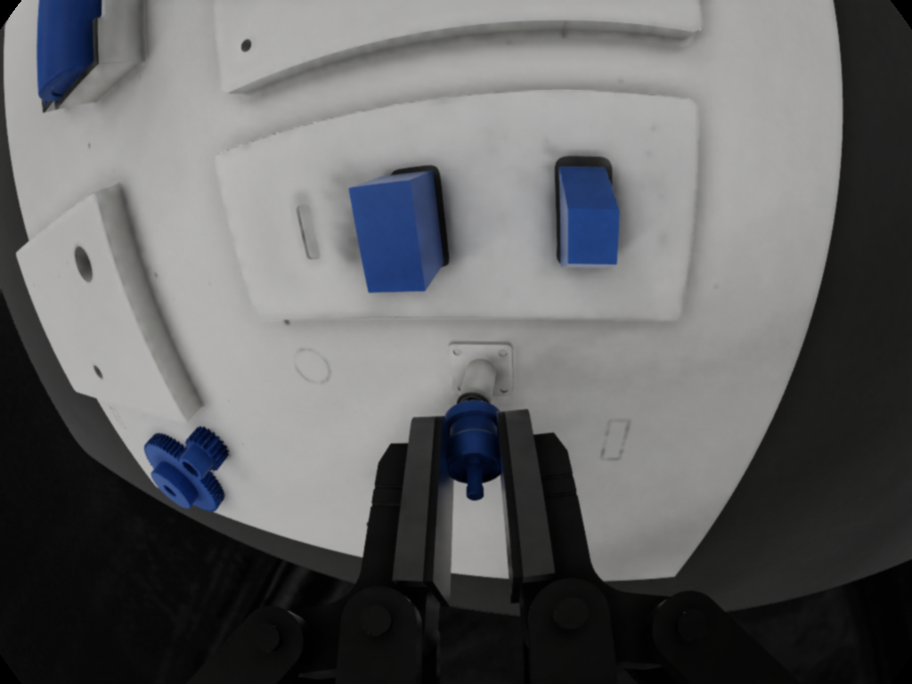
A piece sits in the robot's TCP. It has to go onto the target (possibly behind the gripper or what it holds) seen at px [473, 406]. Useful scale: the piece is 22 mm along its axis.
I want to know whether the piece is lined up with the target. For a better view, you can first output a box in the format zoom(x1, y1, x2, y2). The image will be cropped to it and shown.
zoom(390, 330, 580, 520)
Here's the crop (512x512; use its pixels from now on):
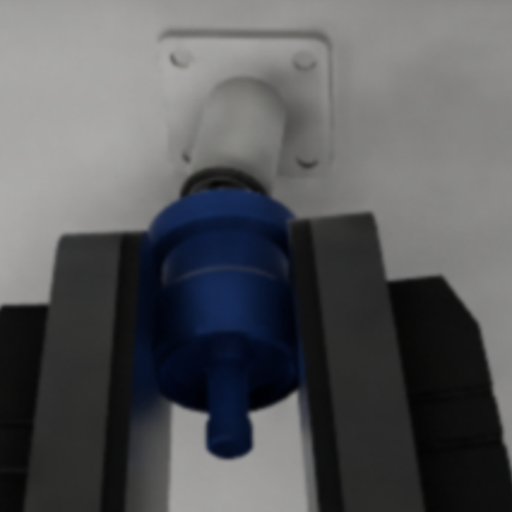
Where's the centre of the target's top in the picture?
(223, 206)
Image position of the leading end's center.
(224, 239)
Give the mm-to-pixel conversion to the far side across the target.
8.1
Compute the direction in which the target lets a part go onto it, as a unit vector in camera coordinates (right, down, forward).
[0.19, -0.51, 0.84]
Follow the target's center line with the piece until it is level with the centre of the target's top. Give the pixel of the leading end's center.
(228, 220)
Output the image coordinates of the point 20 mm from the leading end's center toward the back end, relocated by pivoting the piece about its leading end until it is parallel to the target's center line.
(184, 410)
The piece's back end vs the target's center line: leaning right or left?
right
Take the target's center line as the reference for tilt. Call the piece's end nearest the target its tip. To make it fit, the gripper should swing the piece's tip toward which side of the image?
Right
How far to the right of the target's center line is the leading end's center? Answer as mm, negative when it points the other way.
1
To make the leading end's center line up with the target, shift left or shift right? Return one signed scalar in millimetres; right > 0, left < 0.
-1
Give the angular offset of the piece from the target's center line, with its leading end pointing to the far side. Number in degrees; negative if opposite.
-4
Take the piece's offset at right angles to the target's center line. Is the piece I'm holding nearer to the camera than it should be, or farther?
It's farther than it should be.
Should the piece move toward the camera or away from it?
toward
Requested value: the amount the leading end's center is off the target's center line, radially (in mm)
2 mm
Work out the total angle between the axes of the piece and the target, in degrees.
11 deg
